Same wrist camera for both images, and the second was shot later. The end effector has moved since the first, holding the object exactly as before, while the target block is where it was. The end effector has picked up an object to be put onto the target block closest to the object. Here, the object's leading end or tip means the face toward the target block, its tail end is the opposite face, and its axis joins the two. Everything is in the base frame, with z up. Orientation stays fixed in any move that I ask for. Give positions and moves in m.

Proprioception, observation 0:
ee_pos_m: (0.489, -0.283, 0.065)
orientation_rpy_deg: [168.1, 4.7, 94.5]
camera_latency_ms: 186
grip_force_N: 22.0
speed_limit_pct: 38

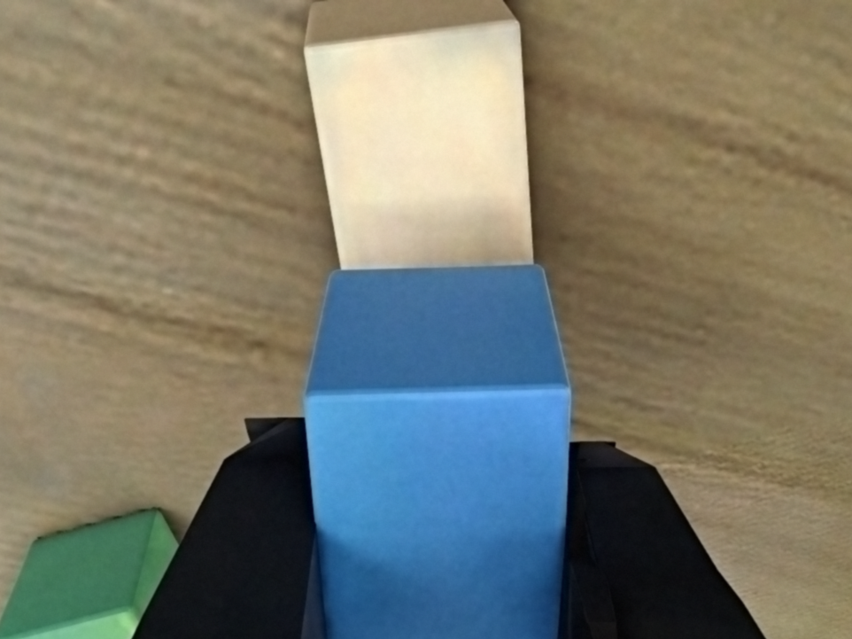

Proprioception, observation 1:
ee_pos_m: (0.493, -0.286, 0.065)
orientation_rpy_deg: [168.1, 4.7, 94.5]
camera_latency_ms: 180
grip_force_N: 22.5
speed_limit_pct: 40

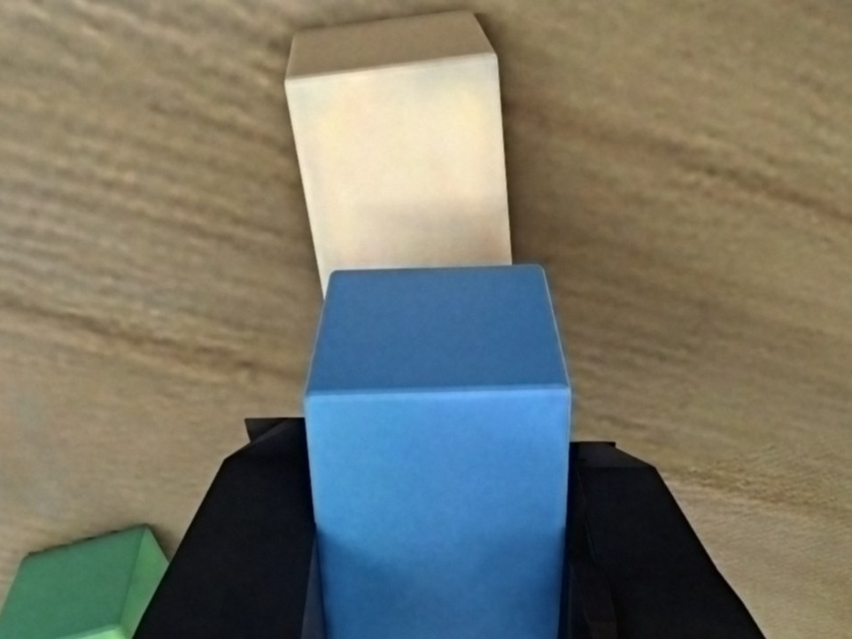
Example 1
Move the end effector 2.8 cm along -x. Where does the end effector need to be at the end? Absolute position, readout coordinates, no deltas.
(0.465, -0.286, 0.065)

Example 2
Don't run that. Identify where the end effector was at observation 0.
(0.489, -0.283, 0.065)
